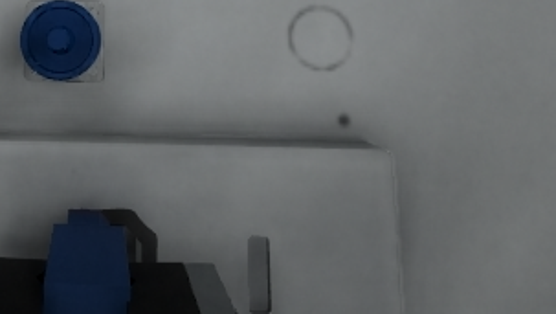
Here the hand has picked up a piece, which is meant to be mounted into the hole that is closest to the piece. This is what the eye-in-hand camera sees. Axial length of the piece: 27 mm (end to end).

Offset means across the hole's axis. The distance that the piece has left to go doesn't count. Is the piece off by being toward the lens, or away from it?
Toward the lens, 5 mm.

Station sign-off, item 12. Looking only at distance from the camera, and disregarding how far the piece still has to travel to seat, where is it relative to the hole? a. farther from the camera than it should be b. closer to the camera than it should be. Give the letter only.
b

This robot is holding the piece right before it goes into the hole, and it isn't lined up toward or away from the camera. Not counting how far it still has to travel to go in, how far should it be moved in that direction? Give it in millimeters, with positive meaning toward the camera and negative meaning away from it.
-5 mm

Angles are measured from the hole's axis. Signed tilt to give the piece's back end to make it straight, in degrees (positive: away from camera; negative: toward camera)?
-7.0°

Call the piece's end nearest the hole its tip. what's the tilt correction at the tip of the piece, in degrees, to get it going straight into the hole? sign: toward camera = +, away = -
-7.0°

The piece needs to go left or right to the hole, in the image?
Right

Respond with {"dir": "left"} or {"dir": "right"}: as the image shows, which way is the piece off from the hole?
{"dir": "left"}
